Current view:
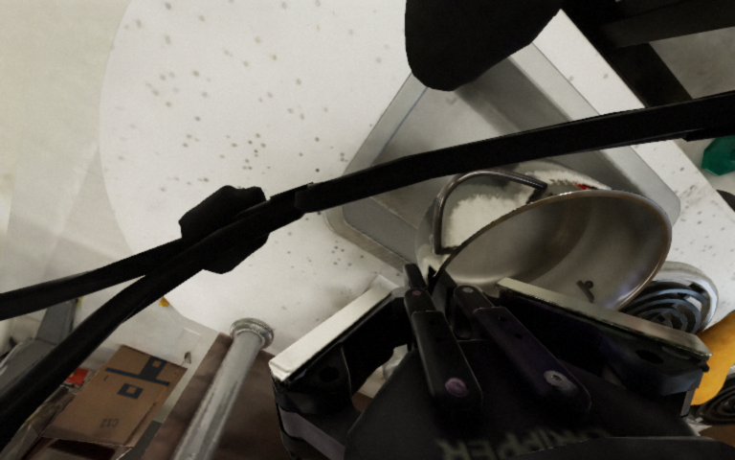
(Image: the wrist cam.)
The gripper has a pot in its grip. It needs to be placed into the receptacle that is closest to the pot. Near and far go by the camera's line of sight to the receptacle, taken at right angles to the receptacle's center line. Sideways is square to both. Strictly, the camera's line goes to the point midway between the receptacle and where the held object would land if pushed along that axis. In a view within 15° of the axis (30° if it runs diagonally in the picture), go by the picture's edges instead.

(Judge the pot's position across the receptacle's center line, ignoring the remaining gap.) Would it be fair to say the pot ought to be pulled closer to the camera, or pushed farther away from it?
pushed
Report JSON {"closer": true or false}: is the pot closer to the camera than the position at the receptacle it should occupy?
{"closer": true}
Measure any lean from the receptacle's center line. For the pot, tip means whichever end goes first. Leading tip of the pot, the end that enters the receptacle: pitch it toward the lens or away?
Away
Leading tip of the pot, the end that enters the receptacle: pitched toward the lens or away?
Toward the lens
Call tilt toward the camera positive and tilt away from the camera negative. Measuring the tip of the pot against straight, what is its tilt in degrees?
+9°
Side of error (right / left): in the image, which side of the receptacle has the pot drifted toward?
Left
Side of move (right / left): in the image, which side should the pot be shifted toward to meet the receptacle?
Right
